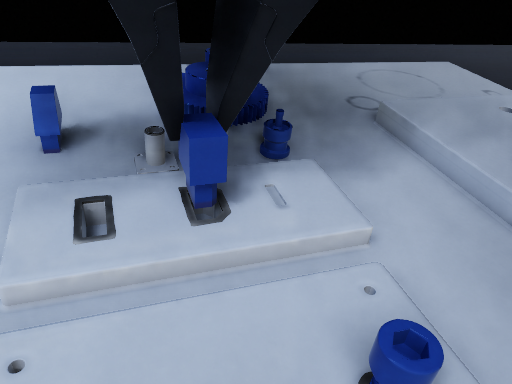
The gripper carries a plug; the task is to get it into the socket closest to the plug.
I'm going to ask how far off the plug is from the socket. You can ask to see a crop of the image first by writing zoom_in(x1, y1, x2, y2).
zoom_in(130, 110, 270, 250)
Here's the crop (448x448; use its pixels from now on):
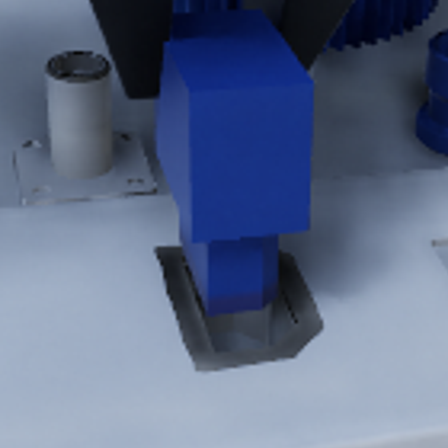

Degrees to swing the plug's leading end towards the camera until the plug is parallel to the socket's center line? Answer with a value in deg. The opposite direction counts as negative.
-4

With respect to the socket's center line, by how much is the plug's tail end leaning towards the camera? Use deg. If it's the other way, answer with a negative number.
-4

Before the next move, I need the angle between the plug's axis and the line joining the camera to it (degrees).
59

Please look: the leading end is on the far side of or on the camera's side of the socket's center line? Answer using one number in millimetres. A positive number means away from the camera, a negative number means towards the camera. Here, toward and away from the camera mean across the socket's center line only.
1.4

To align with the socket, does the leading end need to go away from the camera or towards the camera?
towards

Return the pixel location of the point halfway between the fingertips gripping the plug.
[194, 79]

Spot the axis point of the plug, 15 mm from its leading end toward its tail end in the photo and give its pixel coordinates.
[228, 150]

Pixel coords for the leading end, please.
[228, 272]

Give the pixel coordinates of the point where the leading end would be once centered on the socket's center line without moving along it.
[241, 279]

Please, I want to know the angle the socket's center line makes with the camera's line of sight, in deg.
54

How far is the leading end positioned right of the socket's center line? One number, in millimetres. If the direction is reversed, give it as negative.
-1.5

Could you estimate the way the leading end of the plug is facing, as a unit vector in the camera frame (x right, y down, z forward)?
[-0.06, 0.86, 0.50]

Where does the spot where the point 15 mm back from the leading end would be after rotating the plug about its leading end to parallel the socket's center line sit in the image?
[231, 154]

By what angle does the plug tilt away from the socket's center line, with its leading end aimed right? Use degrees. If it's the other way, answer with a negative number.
1

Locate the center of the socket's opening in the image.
[241, 297]

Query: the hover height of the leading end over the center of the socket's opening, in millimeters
2.4

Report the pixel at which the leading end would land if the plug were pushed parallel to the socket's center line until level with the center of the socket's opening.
[228, 290]

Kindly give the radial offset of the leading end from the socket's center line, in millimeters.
2.0
